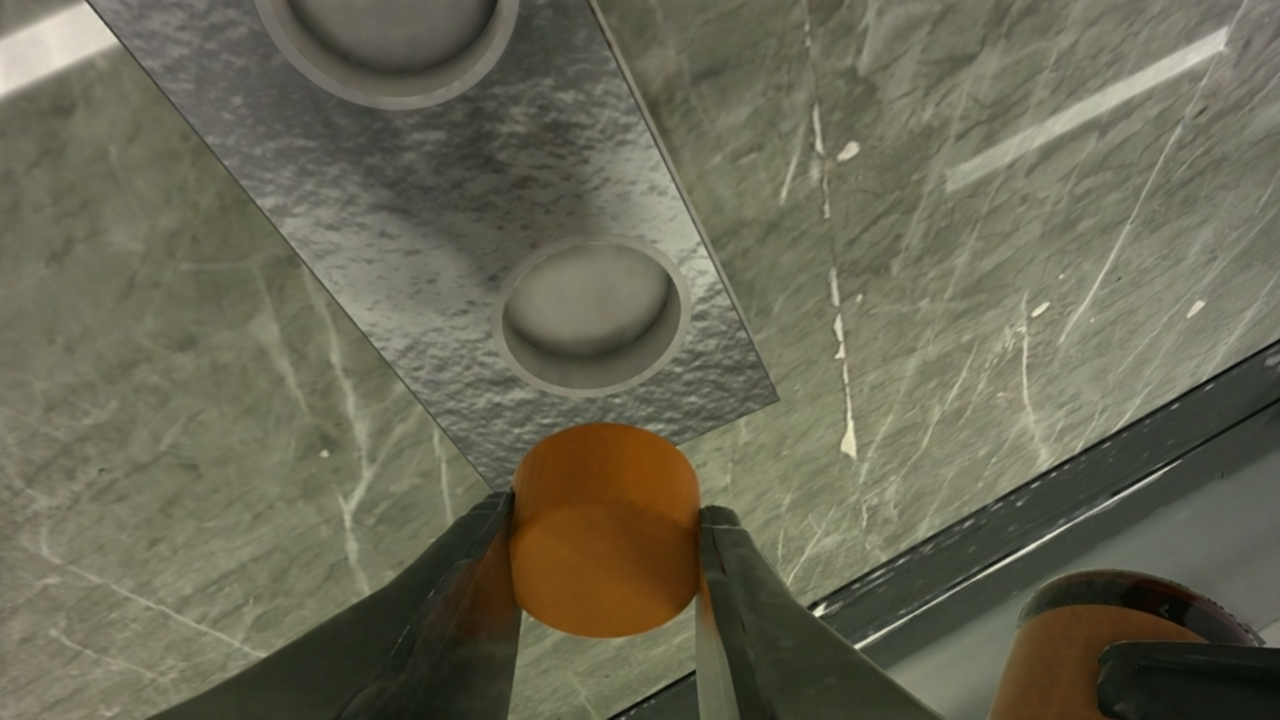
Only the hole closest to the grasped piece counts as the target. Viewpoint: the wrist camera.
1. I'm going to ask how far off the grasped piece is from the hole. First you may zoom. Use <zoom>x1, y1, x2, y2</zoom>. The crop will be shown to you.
<zoom>300, 100, 920, 720</zoom>
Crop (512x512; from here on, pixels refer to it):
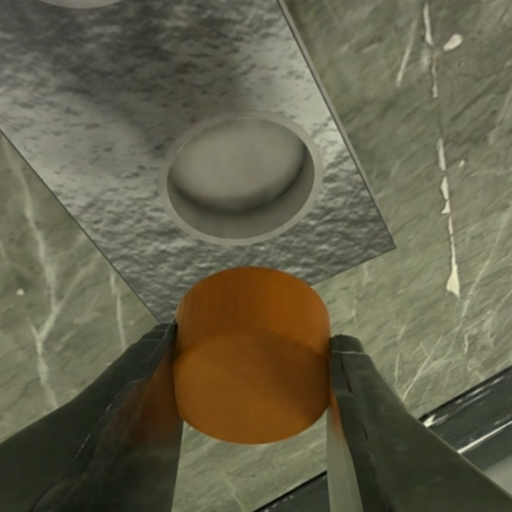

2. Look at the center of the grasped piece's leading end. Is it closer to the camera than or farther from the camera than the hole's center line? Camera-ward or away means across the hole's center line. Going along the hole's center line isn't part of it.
farther

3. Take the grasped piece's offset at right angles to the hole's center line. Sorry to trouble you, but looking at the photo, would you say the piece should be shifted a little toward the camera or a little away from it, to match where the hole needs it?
toward

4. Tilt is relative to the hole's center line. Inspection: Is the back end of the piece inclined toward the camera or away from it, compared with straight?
The back end is inclined 5° toward the camera.

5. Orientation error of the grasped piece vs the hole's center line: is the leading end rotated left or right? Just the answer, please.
right
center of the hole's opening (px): [241, 181]
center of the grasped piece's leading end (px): [252, 328]
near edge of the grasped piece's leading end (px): [240, 267]
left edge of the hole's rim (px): [168, 196]
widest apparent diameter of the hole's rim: 149 px
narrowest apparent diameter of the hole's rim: 120 px
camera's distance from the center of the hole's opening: 16.8 cm
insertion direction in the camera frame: [-0.16, -0.61, 0.78]
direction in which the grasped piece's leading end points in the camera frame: [-0.01, -0.56, 0.83]
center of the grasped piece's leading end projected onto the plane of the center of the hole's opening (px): [230, 210]
